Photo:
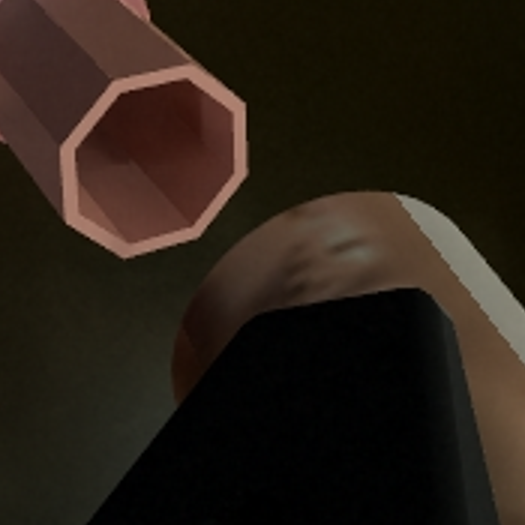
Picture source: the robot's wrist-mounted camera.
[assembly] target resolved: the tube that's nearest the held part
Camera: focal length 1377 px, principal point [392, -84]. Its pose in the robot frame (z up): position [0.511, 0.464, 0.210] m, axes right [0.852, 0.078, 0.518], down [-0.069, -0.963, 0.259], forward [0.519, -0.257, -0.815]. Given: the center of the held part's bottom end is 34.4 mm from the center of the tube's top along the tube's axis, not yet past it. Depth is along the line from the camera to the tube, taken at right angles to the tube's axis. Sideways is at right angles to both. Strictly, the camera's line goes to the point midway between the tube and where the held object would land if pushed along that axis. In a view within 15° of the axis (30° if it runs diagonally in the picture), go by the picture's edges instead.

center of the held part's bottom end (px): [329, 331]
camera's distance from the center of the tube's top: 14.1 cm
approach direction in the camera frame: [-0.52, -0.26, 0.82]
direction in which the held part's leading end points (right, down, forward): [-0.39, -0.34, 0.86]
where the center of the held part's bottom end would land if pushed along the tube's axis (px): [163, 157]

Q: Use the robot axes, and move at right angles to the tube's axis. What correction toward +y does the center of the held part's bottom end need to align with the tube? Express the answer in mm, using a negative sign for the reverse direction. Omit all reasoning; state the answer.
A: -0.4

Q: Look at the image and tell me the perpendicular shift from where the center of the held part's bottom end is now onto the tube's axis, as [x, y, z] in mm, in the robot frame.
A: [-0.5, -0.4, 0.0]

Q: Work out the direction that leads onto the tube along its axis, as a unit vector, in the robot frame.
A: [0.00, 0.00, -1.00]

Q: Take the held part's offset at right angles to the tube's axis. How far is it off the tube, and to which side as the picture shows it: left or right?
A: 0.7 mm to the right

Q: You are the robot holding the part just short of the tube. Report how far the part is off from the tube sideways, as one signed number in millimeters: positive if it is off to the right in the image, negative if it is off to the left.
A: +0.7 mm

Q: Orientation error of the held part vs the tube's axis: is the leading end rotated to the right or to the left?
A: right

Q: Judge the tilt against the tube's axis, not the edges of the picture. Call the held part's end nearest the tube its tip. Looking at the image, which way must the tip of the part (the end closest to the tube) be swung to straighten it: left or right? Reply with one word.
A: left

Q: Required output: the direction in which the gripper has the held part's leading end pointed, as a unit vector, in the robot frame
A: [0.14, 0.08, -0.99]
